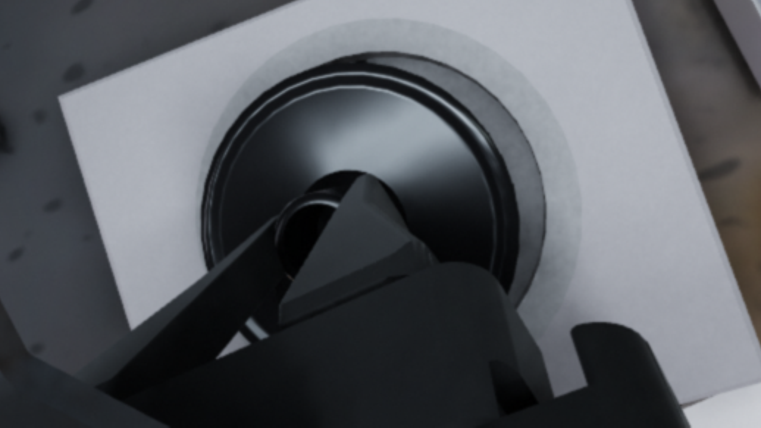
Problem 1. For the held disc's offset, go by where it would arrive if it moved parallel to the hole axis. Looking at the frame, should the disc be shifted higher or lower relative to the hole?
Higher

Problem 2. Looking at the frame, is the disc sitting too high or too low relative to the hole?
Too low

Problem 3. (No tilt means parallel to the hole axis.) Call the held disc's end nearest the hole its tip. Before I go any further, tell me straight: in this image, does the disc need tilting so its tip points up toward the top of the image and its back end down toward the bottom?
No

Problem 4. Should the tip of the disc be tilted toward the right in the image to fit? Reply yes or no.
no

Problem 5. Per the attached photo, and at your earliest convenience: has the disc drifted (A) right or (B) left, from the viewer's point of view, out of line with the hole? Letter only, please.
B
